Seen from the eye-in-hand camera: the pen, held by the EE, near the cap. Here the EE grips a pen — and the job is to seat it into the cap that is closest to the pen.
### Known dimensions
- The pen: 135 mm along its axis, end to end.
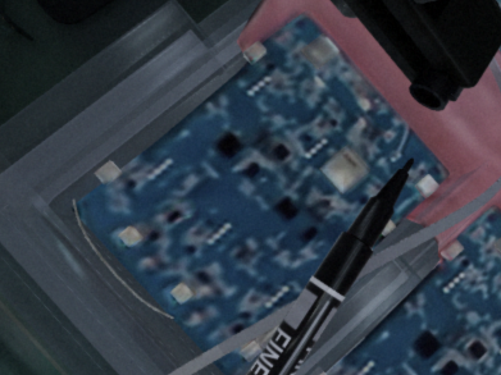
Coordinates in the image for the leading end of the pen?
(412, 158)
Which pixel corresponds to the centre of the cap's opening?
(427, 97)
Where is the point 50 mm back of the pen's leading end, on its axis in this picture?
(306, 320)
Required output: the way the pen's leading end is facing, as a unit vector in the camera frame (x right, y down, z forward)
[0.55, -0.82, 0.14]
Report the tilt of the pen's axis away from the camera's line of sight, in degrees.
72°
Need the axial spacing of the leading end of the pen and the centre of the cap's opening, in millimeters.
15.6 mm
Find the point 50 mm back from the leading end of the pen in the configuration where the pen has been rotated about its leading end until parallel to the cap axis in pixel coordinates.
(307, 321)
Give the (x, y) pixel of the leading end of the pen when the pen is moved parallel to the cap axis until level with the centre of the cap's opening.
(443, 111)
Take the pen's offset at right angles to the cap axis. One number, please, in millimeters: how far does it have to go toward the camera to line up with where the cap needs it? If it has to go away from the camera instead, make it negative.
+1.9 mm
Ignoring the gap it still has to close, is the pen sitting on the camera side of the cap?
No
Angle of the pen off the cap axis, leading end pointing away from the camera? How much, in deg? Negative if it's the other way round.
-1
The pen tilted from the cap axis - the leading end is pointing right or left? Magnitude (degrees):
right, 1°
